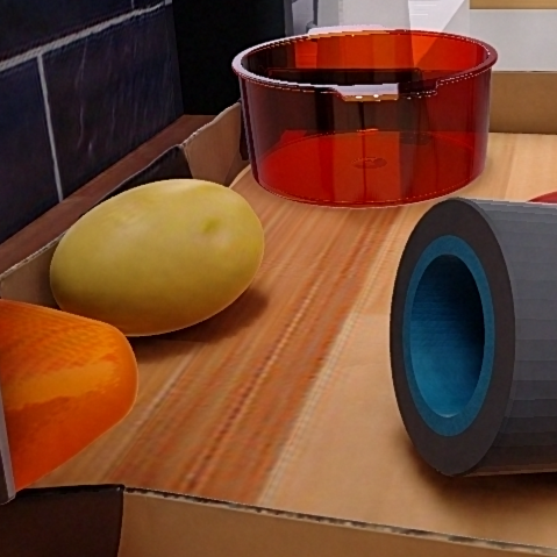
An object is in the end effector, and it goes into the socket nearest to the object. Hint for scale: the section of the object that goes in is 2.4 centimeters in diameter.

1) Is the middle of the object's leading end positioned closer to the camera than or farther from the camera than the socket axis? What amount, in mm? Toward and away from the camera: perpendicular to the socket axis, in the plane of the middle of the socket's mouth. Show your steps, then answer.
Leading end at (137, 366), socket at (444, 334)
Gap along the axis ≈ 49.9 mm
Pushed straight in, it lands at (463, 365)
Its miss has a component of 19.1 px closer to the camera
Scale that way ≈ 2.96 px/mm
Offset = 19.1 / 2.96 = 6.5 mm
Answer: 6.5 mm closer

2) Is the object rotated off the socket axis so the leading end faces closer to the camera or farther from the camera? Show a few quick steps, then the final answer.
If it were straight, the object would be seen about 80° from end-on
It's seen about 87° from end-on
Its back end leans 87 - 80 = 7° farther from the camera, so its leading end points closer to the camera
Answer: closer

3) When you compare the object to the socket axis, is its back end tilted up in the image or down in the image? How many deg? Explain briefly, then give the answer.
Leading end at (137, 366)
10 mm back along its center line: (60, 381)
If it were straight, that would be at (59, 367)
The difference has a component of 15.0 px down in the image
At about 7.72 px/mm, that's 15.0 / 7.72 = 1.9 mm
Its back end leans asin(1.9 / 10) = 11° that way, so its leading end points up in the image
Answer: 11° down

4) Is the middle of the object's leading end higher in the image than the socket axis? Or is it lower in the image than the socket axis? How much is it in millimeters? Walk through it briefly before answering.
Leading end at (137, 366), socket at (444, 334)
Gap along the axis ≈ 49.9 mm
Pushed straight in, it lands at (463, 365)
Its miss has a component of 30.9 px down in the image
Scale that way ≈ 6.38 px/mm
Offset = 30.9 / 6.38 = 4.8 mm
Answer: 4.8 mm lower
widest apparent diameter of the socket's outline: 163 px
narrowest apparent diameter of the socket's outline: 74 px
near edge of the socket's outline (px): (484, 333)
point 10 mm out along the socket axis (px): (387, 333)
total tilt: 13°
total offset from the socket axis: 8.1 mm
